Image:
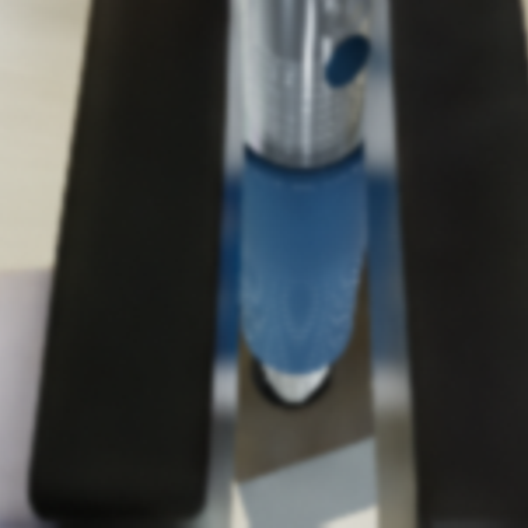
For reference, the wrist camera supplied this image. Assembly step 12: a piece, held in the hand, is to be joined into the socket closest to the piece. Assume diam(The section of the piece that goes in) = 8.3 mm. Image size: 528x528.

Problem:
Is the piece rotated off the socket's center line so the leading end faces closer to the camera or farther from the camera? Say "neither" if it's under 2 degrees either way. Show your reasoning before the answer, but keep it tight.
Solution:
Leading end at (294, 385)
50 mm back along its center line: (296, 158)
If it were straight, that would be at (257, 157)
The difference has a component of 6.8 px closer to the camera
At about 11.61 px/mm, that's 6.8 / 11.61 = 0.6 mm
Its rear end leans asin(0.6 / 50) = 1° that way, so its leading end points farther from the camera
Answer: neither

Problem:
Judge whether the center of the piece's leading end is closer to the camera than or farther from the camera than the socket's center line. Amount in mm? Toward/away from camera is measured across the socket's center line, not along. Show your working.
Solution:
Leading end at (294, 385), socket at (291, 364)
Gap along the axis ≈ 2.6 mm
Pushed straight in, it lands at (296, 393)
Its miss has a component of 29.0 px closer to the camera
Scale that way ≈ 9.11 px/mm
Offset = 29.0 / 9.11 = 3.2 mm
Answer: Closer, 3.2 mm

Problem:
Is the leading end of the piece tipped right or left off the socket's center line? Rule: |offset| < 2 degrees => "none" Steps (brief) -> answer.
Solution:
Leading end at (294, 385)
50 mm back along its center line: (296, 158)
If it were straight, that would be at (257, 157)
The difference has a component of 38.1 px right
At about 13.03 px/mm, that's 38.1 / 13.03 = 2.9 mm
Its rear end leans asin(2.9 / 50) = 3° that way, so its leading end points left
Answer: Left
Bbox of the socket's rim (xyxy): [250, 323, 333, 408]
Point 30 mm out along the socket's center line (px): (272, 247)
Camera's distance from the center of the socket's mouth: 14.0 cm
